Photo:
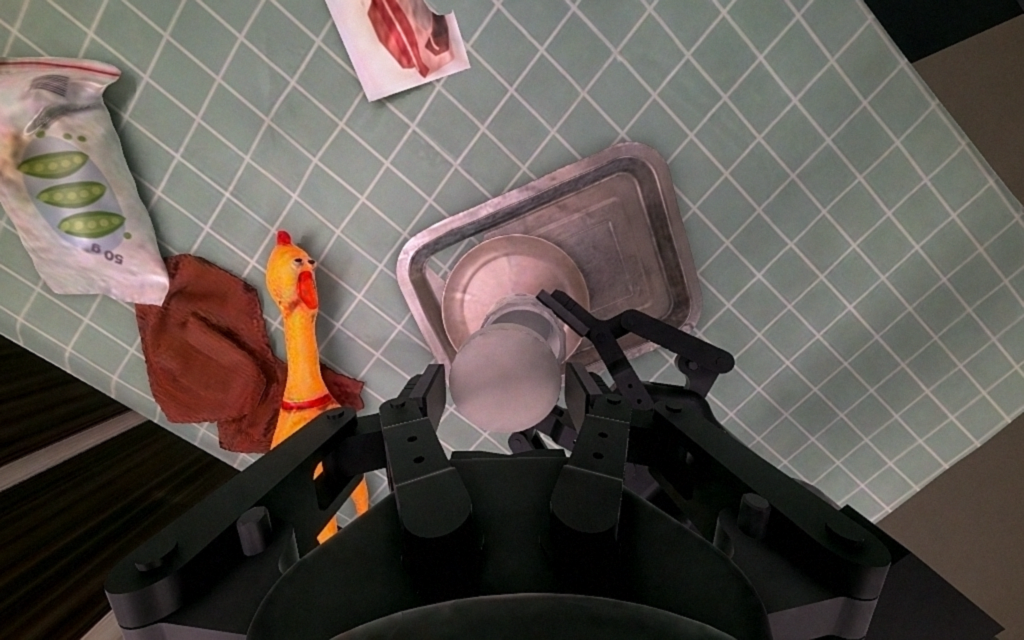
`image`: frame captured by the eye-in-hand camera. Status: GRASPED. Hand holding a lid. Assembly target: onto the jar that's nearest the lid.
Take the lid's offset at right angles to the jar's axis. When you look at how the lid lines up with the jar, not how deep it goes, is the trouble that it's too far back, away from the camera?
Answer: Yes
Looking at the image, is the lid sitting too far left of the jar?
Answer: Yes
